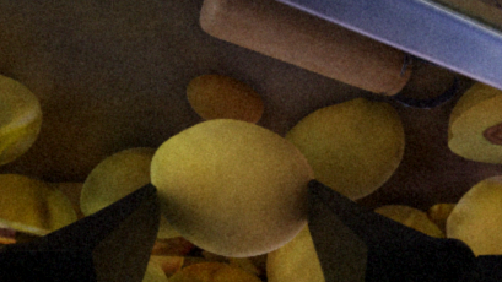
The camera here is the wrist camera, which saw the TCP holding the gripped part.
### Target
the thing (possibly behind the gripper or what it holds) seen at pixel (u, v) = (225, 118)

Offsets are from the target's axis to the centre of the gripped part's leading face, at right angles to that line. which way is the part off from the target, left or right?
right
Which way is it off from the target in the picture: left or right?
Right
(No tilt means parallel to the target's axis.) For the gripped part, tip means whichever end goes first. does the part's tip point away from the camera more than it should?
yes
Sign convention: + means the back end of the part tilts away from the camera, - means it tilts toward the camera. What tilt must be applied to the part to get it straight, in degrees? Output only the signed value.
+10.7
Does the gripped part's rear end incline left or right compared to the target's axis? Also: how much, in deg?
0.3° left
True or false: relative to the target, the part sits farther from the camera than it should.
False
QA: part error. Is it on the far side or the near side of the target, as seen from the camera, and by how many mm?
Near side, 5.5 mm
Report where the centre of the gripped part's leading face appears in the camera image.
(233, 182)
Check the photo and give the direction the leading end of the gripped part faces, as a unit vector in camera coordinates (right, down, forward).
[-0.01, -0.57, 0.82]
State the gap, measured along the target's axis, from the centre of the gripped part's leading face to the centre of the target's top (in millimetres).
43.3
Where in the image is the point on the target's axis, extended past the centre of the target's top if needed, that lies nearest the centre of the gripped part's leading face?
(227, 191)
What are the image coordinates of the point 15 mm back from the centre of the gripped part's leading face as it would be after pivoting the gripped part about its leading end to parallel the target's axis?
(234, 213)
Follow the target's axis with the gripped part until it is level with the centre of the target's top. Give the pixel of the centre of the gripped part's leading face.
(230, 109)
